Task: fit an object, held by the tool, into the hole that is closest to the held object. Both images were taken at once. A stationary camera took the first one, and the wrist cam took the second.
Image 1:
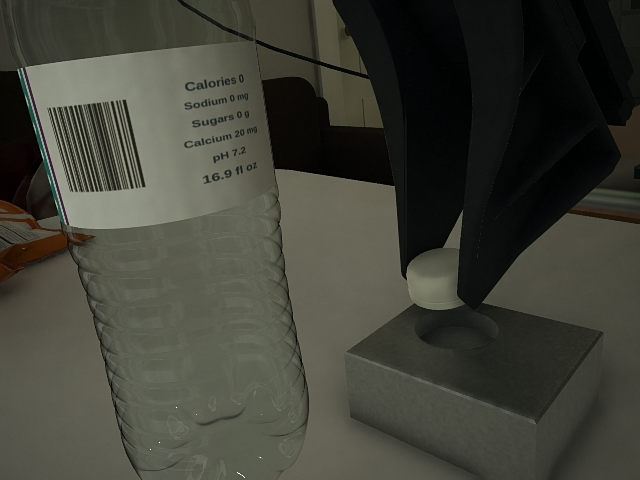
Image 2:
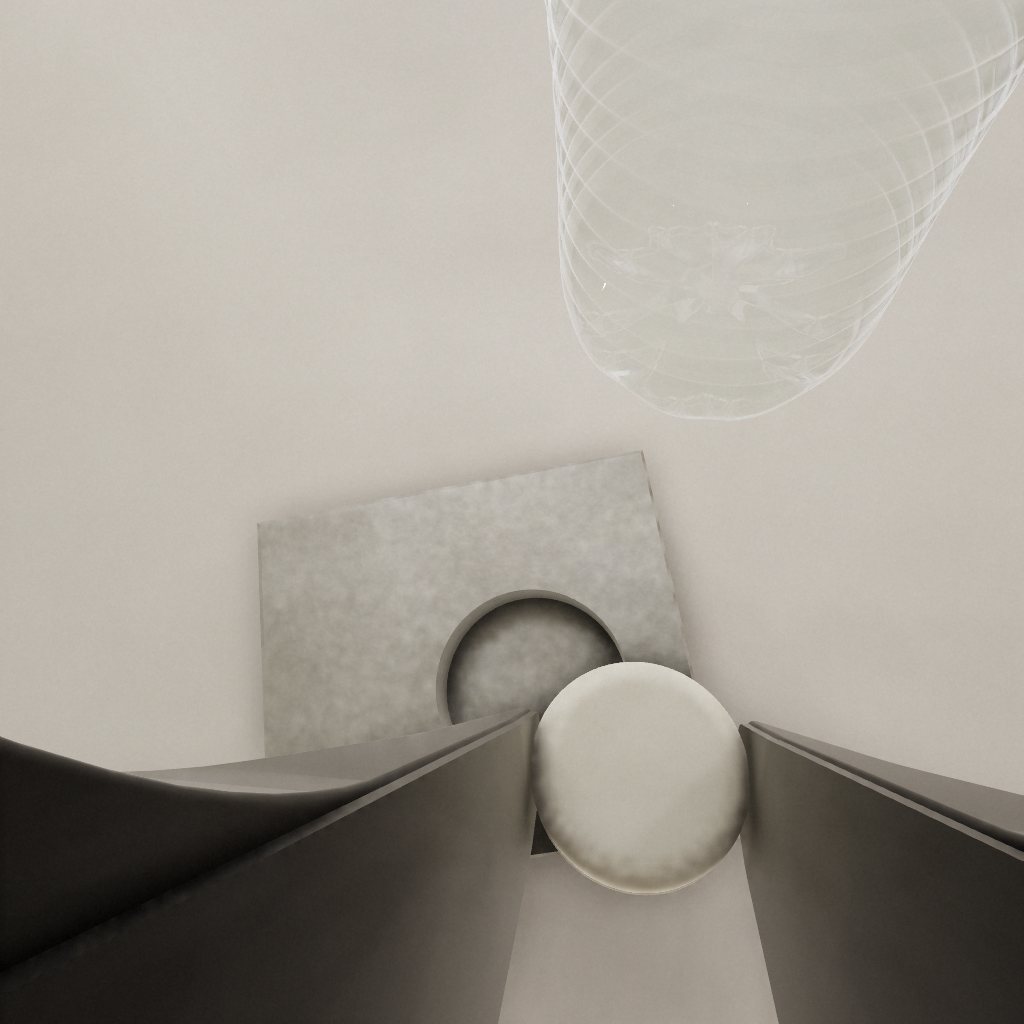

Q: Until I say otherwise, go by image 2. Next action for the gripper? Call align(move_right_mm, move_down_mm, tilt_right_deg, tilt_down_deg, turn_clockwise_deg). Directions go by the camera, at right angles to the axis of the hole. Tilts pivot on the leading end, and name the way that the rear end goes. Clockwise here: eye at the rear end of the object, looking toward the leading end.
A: align(-15.5, -13.2, 0, 11, 0)
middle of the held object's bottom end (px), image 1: (444, 289)
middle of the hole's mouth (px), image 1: (455, 328)
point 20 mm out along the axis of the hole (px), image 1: (454, 279)
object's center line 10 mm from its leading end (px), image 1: (440, 268)
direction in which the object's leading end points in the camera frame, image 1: [0.25, 0.87, 0.43]
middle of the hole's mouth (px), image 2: (530, 685)
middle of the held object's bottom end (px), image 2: (635, 778)
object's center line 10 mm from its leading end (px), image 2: (637, 767)
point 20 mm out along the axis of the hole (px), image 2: (513, 676)
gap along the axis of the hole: 7 mm
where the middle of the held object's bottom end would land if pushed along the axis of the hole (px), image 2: (634, 775)
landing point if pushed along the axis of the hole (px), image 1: (444, 304)
